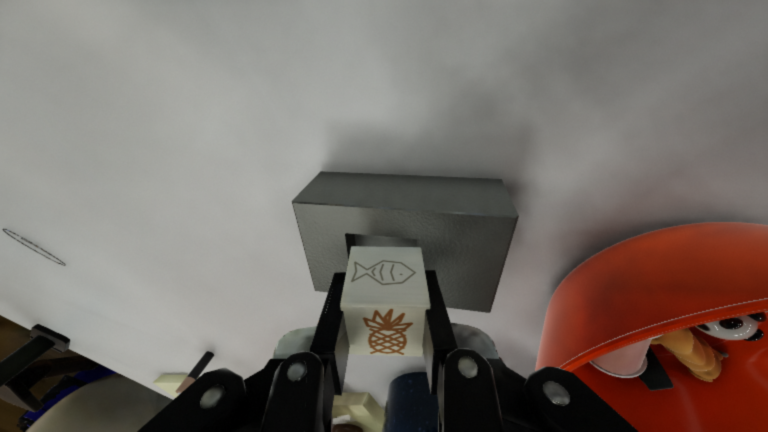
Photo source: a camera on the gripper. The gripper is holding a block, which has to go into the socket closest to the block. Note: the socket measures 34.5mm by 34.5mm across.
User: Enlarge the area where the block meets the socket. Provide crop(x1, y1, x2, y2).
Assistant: crop(290, 160, 480, 350)
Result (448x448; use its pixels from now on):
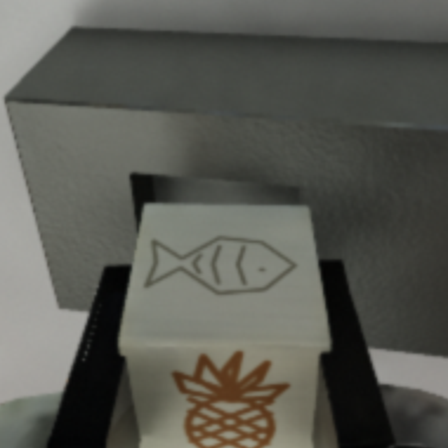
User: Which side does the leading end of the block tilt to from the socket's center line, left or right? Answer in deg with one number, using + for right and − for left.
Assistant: -9
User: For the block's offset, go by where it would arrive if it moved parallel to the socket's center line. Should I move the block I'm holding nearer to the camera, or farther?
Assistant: I should move it farther.
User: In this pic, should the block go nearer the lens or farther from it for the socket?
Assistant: Farther
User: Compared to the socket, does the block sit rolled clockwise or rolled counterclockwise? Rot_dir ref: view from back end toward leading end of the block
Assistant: clockwise
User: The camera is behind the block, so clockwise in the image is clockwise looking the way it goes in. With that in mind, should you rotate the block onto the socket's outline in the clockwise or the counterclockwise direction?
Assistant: Rotate it in the counterclockwise direction.
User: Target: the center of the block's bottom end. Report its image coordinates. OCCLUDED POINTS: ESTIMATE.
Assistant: (225, 263)
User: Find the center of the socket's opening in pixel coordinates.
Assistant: (215, 244)
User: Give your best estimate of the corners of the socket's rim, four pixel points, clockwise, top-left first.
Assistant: (128, 172), (300, 186), (294, 309), (145, 291)
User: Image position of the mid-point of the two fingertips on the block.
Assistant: (224, 301)
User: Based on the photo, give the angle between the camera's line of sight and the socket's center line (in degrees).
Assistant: 45
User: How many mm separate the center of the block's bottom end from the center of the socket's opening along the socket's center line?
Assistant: 9.4 mm
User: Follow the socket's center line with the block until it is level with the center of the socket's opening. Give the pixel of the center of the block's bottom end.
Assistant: (233, 231)
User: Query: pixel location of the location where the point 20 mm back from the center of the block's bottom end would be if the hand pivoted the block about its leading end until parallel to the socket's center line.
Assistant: (204, 348)
